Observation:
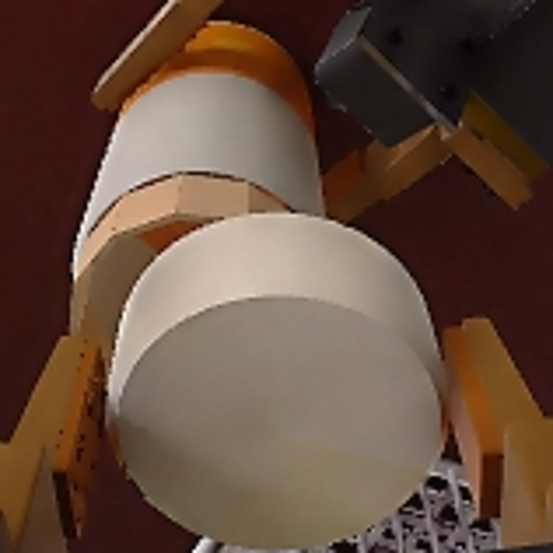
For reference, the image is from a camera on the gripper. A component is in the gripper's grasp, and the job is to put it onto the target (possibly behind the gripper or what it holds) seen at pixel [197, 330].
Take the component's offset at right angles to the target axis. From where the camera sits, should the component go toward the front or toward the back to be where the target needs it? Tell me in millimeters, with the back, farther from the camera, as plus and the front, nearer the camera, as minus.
+7.8 mm
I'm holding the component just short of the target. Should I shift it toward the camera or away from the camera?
I should shift it away from the camera.
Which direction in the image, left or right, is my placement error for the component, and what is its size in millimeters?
Right, 13.6 mm
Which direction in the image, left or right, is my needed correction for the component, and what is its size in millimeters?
Left, 13.6 mm
